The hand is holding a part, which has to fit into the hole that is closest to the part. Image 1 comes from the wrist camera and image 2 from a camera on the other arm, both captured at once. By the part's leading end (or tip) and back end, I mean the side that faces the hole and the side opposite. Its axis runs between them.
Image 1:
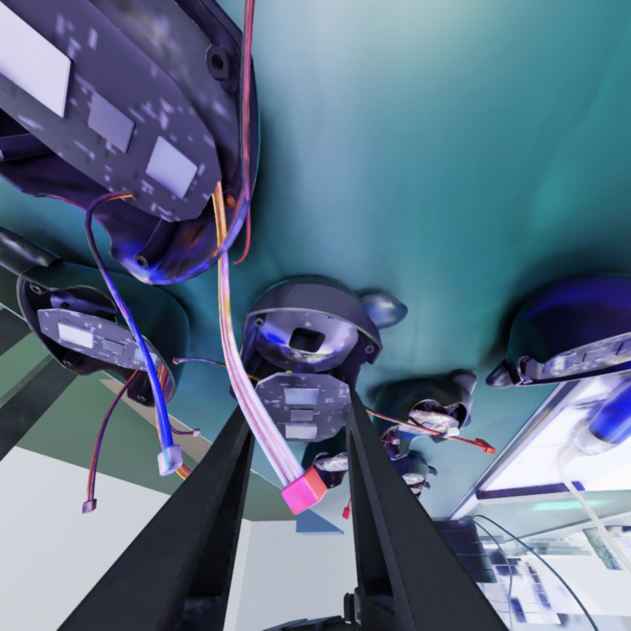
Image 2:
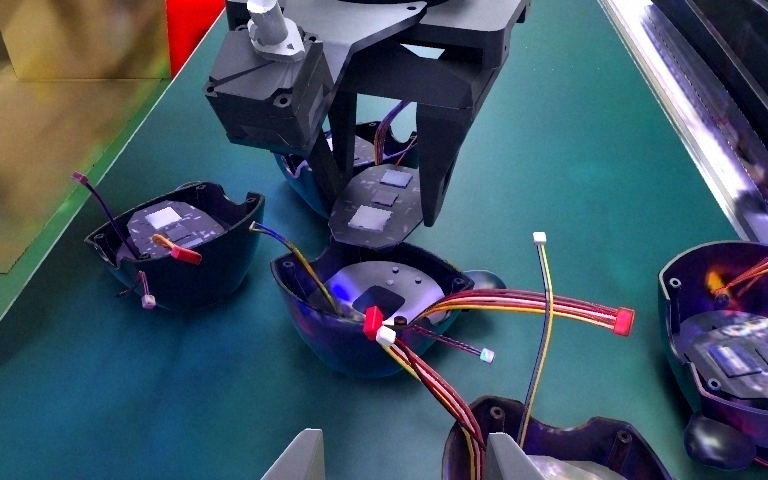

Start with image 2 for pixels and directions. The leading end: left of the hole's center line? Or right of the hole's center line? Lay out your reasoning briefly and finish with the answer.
Leading end at (382, 246), hole at (378, 302)
Gap along the axis ≈ 27.7 mm
Pushed straight in, it lands at (383, 291)
Its miss has a component of 5.2 px right
Scale that way ≈ 2.05 px/mm
Offset = 5.2 / 2.05 = 2.5 mm
So: right

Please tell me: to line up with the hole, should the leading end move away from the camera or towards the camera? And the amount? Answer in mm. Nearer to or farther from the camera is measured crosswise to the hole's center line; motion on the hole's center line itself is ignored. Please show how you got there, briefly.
Image 2: leading end at (382, 246), hole at (378, 302)
Image 1: leading end at (303, 368), hole at (306, 340)
Let g be the gap along the axis, d the offset away from image 2's camera, and s the offset to the right in image 2
s ≈ 2.6 mm
In image 2 it looks 26.3 mm out along the axis: 0.74 g + 0.67 d = 26.3
In image 1 it looks 14.8 mm out along the axis: 0.75 g - 0.62 d - 0.24 s = 14.8
Solving: g = 27.7 mm, d = 8.6 mm
So: towards, 8.6 mm
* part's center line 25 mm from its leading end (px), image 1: (301, 416)
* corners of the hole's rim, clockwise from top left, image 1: (295, 326), (327, 333), (316, 353), (286, 347)
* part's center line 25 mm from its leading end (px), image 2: (382, 202)
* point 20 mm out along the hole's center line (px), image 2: (377, 270)
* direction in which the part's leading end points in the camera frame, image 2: [0.00, 0.79, 0.61]
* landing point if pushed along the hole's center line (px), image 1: (305, 331)
